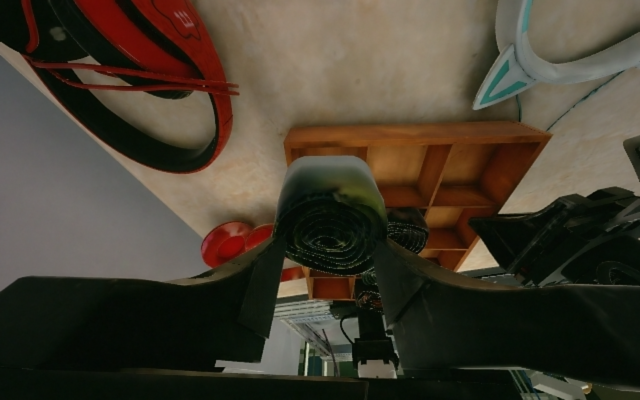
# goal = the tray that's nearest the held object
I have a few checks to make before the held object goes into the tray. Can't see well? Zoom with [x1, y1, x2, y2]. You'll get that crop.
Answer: [220, 90, 430, 300]
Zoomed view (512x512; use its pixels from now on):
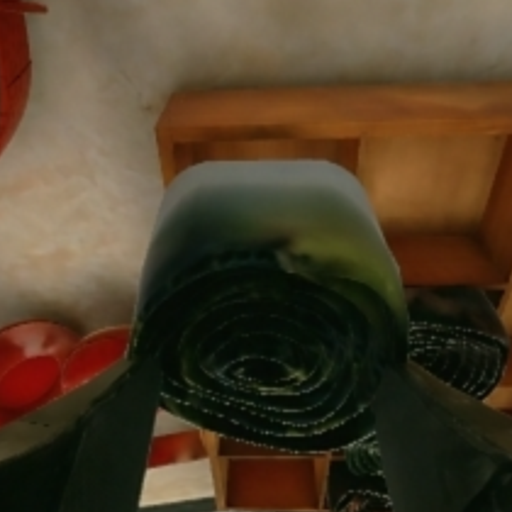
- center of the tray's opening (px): (266, 221)
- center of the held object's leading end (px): (263, 251)
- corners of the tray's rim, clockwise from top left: (171, 142), (361, 137), (344, 285), (193, 286)
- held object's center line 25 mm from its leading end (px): (263, 292)
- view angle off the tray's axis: 32°
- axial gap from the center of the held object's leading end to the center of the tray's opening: 41 mm
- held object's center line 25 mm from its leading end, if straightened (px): (263, 292)
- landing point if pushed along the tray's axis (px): (264, 200)
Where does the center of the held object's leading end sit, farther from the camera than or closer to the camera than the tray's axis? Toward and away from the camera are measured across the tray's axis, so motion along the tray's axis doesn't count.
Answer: closer
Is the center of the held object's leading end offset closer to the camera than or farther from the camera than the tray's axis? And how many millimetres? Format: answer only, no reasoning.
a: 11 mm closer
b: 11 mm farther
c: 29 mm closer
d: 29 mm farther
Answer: a
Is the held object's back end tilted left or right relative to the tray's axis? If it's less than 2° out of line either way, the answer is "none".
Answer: none
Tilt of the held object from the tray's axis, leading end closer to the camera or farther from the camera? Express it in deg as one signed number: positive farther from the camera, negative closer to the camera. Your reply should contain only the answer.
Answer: 0
